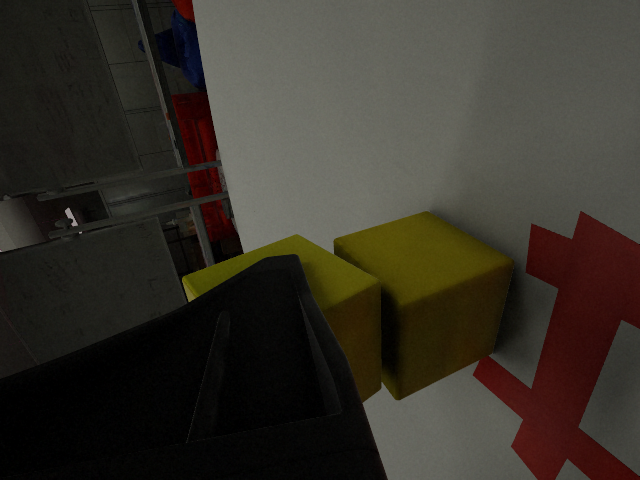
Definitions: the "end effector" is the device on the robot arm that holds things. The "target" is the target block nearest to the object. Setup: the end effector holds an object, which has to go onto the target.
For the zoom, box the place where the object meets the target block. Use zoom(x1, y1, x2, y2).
zoom(200, 100, 550, 450)
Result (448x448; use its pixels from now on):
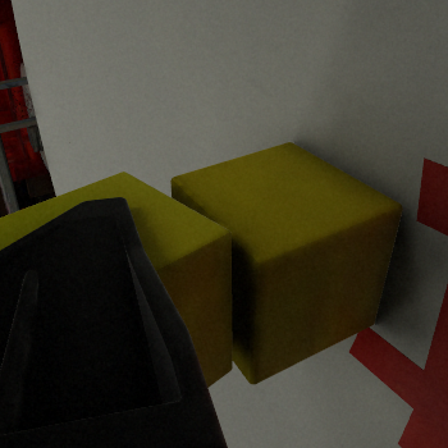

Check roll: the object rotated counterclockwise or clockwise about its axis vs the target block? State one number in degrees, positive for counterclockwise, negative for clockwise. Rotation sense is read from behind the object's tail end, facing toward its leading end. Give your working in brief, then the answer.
Across its leading end, its midline runs from [171, 195] to [181, 324]
Matched to the target block, that would run from [175, 197] to [177, 321]
So it's rolled about 4° counterclockwise
=> 4

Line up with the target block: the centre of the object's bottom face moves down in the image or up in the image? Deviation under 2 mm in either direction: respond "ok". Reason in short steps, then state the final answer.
Leading end at [176, 264], target block at [207, 277]
Gap along the axis ≈ 8.3 mm
Pushed straight on, it lands at [200, 255]
Its miss has a component of 22.6 px up in the image
Scale that way ≈ 3.24 px/mm
Offset = 22.6 / 3.24 = 7.0 mm
=> Down

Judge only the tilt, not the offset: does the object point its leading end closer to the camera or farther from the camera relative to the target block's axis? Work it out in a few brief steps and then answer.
Leading end at [176, 264]
10 mm back along its center line: [150, 278]
If it were straight, that would be at [147, 275]
The difference has a component of 1.4 px closer to the camera
At about 0.84 px/mm, that's 1.4 / 0.84 = 1.7 mm
Its tail end leans asin(1.7 / 10) = 10° that way, so its leading end points farther from the camera
=> Farther

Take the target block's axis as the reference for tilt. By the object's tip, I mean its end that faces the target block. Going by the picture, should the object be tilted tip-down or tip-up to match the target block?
tip-down

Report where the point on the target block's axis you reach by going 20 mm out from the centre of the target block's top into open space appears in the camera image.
[149, 300]

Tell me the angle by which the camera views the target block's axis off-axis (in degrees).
69°

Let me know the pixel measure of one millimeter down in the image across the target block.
3.3

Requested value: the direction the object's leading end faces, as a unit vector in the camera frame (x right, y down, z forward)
[0.80, -0.32, 0.50]
